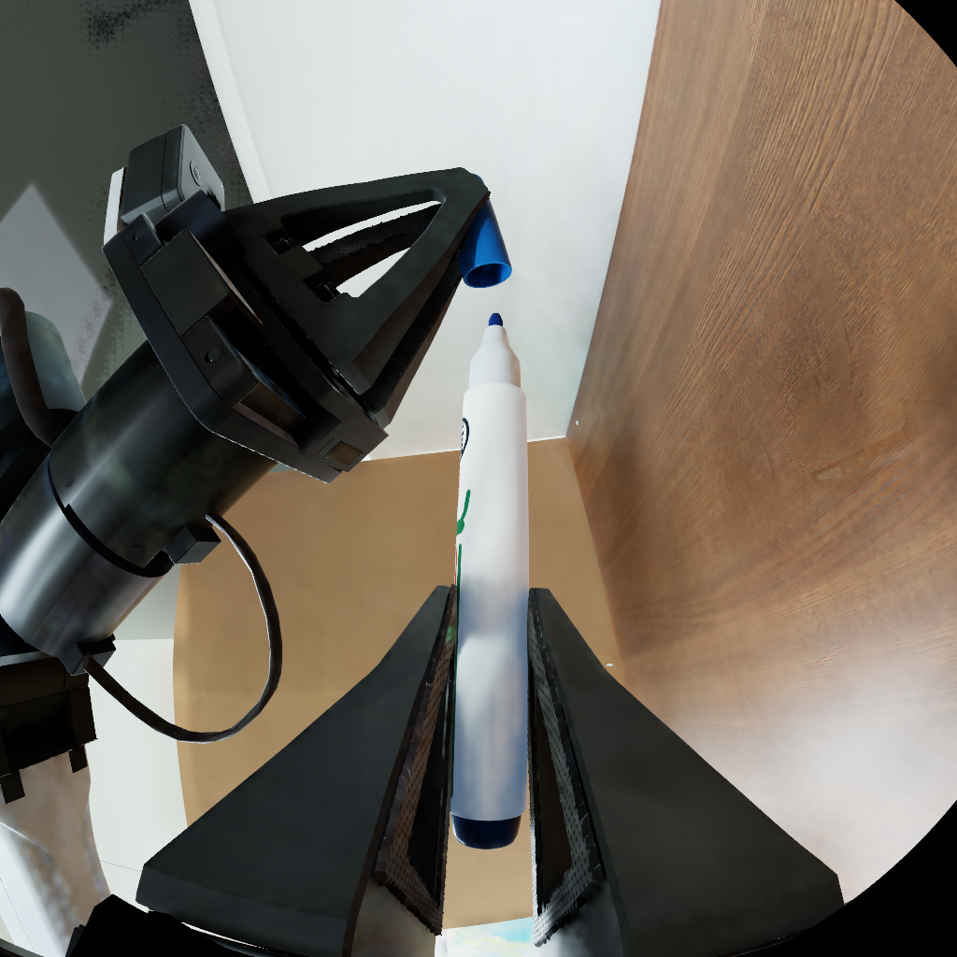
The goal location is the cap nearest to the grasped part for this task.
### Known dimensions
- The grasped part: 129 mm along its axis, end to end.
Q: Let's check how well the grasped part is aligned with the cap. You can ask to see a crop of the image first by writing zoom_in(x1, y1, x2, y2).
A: zoom_in(410, 200, 630, 420)
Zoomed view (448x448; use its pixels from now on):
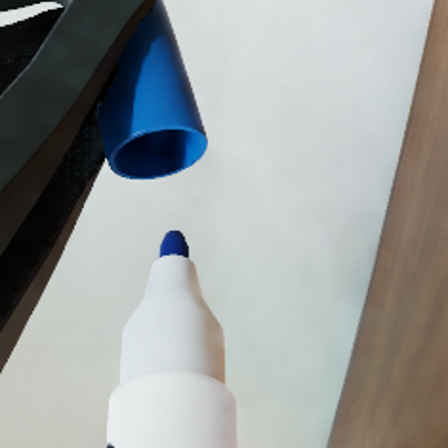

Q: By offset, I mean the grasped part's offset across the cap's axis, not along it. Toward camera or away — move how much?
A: 8.4 mm away from the camera.

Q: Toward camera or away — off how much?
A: 8.4 mm toward the camera.

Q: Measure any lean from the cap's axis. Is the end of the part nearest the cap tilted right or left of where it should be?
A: right

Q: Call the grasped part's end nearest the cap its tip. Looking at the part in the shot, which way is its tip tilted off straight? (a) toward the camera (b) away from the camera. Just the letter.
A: b
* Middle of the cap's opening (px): (158, 153)
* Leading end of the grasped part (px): (174, 232)
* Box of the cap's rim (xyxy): [114, 129, 202, 177]
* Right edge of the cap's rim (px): (202, 143)
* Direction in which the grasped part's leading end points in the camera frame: [0.03, -0.93, 0.37]
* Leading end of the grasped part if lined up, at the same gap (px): (185, 255)
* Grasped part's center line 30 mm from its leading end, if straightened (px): (226, 440)
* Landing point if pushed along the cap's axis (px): (146, 127)
